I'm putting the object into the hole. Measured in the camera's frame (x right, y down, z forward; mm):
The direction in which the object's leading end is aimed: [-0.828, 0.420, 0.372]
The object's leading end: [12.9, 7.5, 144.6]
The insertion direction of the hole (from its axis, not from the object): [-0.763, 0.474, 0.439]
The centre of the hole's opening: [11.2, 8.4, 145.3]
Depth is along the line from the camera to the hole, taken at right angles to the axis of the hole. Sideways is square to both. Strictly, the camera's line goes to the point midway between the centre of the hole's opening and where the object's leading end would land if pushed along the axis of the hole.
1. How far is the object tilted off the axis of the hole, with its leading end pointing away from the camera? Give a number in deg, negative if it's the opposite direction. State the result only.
-4.6

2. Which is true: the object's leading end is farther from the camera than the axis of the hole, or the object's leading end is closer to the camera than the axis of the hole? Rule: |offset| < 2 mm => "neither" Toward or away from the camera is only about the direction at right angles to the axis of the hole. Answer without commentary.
neither

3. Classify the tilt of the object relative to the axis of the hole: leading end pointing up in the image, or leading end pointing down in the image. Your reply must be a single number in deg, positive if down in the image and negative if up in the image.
-4.2

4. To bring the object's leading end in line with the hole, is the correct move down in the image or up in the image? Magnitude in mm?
0 mm
